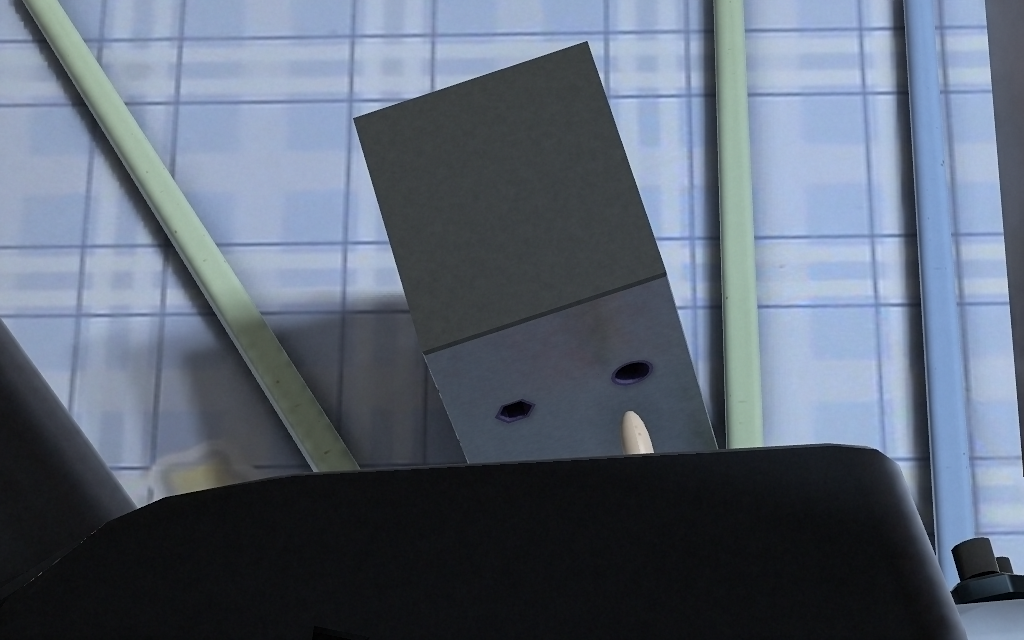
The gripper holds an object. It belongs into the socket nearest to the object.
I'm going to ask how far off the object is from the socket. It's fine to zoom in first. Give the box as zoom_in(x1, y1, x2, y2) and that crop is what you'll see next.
zoom_in(560, 320, 670, 430)
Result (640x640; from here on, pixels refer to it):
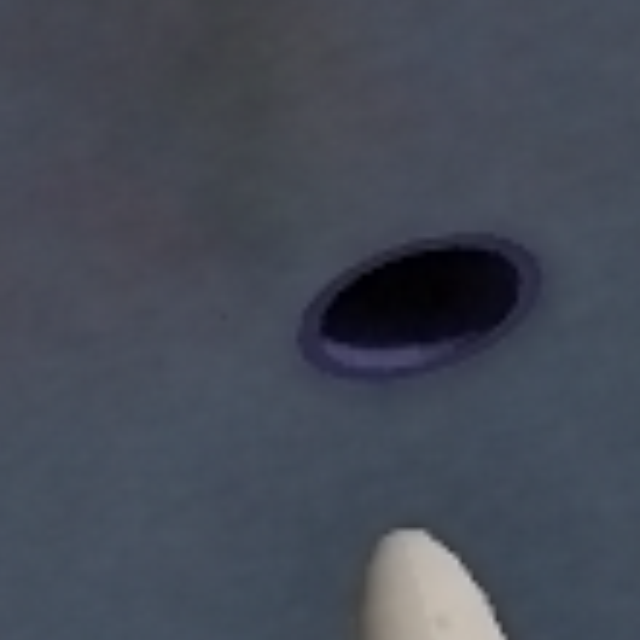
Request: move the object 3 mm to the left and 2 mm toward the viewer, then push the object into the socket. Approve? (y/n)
No. That move goes the wrong way. Tilt the object's back end 4 deg to the right and 12 deg toward the viewer, pivoting on its leading end. Move the object 3 mm to the right and 2 mm toward the viewer. Then push it straight in.
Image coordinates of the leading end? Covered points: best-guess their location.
[397, 530]
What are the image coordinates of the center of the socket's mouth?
[419, 307]
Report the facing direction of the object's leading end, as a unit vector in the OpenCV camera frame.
[-0.22, -0.91, 0.35]
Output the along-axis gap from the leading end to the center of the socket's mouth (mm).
6 mm
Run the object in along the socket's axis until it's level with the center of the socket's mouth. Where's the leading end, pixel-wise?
[344, 369]
